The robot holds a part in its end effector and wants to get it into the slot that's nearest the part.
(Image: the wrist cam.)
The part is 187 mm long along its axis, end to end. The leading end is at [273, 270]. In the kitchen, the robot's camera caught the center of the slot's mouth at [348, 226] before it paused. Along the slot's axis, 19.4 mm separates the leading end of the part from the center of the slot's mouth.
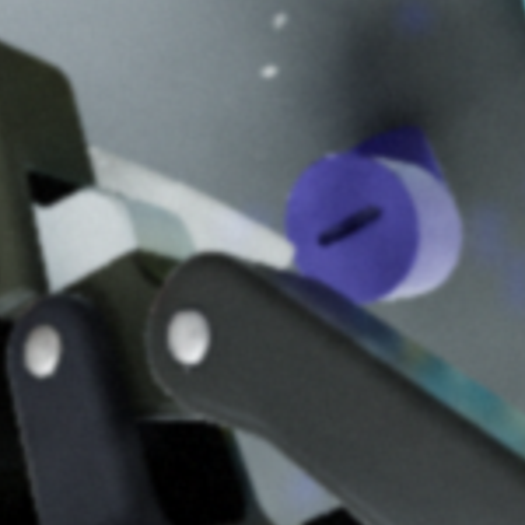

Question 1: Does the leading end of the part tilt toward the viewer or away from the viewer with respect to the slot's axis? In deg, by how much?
Toward, 6 degrees
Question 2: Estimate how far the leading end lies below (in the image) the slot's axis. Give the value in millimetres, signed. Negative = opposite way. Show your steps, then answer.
Leading end at [273, 270], slot at [348, 226]
Gap along the axis ≈ 19.4 mm
Pushed straight in, it lands at [309, 267]
Its miss has a component of 40.7 px toward the bottom of the picture
Scale that way ≈ 4.89 px/mm
Offset = 40.7 / 4.89 = 8.3 mm
Final answer: +8.3
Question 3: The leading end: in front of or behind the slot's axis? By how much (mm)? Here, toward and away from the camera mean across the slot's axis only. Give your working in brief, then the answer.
Leading end at [273, 270], slot at [348, 226]
Gap along the axis ≈ 19.4 mm
Pushed straight in, it lands at [309, 267]
Its miss has a component of 42.6 px away from the viewer
Scale that way ≈ 4.22 px/mm
Offset = 42.6 / 4.22 = 10.1 mm
Final answer: Behind, 10.1 mm
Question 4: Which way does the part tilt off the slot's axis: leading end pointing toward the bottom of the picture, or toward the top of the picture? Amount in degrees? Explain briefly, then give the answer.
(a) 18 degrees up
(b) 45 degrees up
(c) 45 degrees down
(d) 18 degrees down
Leading end at [273, 270]
50 mm back along its center line: [129, 182]
If it were straight, that would be at [145, 279]
The difference has a component of 97.9 px toward the top of the picture
At about 6.38 px/mm, that's 97.9 / 6.38 = 15.3 mm
Its tail end leans asin(15.3 / 50) = 18° that way, so its leading end points toward the bottom of the picture
Final answer: d
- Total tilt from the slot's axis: 19 degrees
